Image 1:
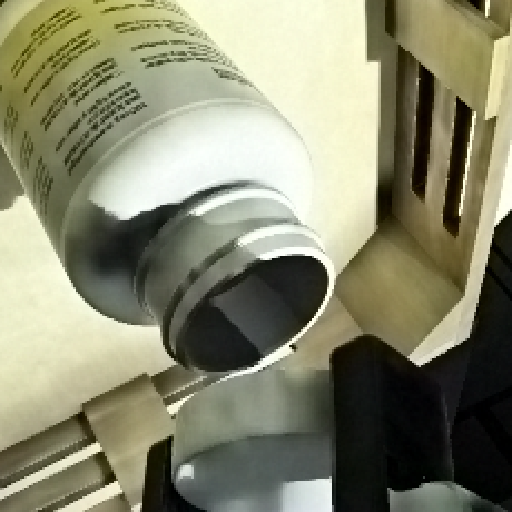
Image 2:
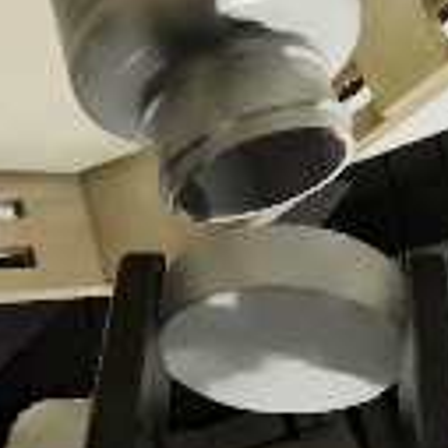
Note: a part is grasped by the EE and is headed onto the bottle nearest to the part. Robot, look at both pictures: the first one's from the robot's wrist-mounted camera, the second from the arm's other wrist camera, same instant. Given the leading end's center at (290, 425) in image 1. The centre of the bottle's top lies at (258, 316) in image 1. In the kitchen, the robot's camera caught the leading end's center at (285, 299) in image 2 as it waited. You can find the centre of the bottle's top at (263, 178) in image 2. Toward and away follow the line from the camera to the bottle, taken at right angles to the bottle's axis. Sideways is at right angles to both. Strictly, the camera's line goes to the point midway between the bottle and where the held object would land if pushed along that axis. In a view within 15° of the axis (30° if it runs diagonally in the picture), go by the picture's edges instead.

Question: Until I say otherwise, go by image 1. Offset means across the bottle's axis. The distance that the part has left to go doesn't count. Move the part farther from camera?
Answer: Yes
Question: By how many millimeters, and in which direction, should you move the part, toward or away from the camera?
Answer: 3.1 mm away from the camera
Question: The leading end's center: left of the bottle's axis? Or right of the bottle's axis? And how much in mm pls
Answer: left, 6.1 mm
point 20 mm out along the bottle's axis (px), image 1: (312, 396)
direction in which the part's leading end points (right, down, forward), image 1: [0.03, -0.80, 0.60]
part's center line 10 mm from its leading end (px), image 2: (282, 353)
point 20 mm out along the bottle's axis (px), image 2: (300, 281)
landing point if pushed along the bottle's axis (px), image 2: (241, 172)
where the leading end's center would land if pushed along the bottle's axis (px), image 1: (227, 327)
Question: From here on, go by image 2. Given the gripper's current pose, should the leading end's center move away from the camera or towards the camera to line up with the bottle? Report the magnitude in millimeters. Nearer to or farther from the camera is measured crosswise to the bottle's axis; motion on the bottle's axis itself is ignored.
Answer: away, 6.0 mm
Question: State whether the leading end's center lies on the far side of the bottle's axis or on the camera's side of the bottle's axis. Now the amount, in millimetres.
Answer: camera's side, 6.0 mm
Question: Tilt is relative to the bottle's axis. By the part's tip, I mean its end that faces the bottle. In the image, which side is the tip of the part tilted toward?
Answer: Right
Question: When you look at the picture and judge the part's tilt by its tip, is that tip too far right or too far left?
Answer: The tip is too far right.
